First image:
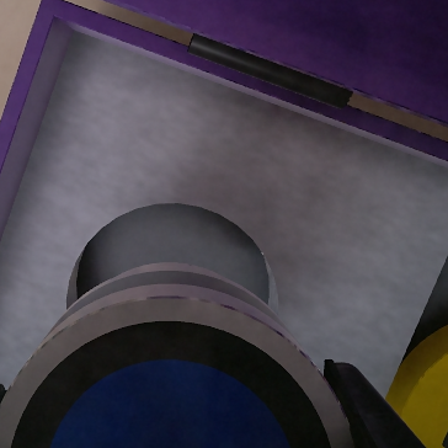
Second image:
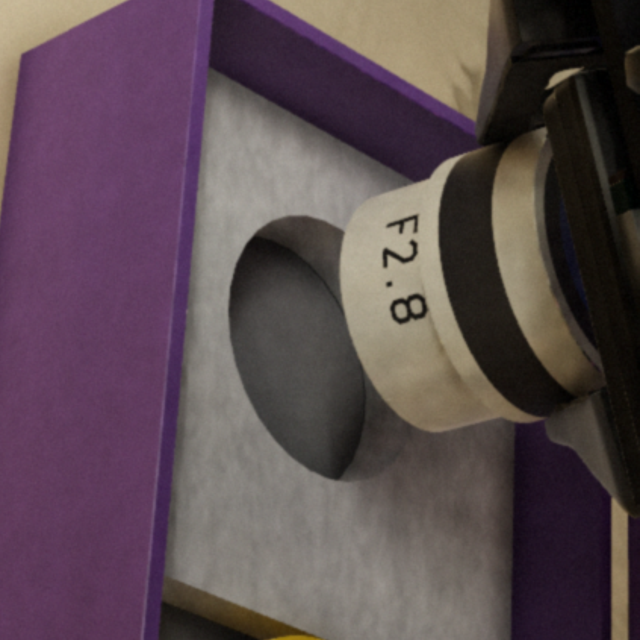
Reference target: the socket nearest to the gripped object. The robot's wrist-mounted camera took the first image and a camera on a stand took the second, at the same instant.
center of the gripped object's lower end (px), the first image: (170, 371)
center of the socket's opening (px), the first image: (171, 308)
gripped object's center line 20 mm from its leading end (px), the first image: (170, 409)
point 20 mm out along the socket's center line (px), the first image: (170, 338)
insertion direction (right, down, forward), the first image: [0.05, -0.09, 0.99]
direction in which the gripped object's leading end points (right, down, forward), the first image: [0.04, 0.03, 1.00]
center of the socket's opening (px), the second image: (326, 346)
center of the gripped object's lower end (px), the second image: (410, 313)
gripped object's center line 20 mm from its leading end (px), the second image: (494, 288)
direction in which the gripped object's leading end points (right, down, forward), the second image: [-0.74, 0.27, 0.61]
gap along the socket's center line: 27.4 mm
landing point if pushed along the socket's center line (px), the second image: (312, 346)
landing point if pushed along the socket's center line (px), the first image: (171, 324)
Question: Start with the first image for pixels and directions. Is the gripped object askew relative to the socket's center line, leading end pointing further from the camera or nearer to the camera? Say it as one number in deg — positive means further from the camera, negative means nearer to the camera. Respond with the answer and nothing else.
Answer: 7
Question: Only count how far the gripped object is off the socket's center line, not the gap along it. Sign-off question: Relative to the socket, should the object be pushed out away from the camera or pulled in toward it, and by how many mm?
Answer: In toward the camera, 4.5 mm
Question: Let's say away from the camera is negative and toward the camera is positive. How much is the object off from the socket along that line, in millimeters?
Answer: -4.5 mm
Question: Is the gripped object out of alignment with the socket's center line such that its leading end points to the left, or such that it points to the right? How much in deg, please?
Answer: left, 1°
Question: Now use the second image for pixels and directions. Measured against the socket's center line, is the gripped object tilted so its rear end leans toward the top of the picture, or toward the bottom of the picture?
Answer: down
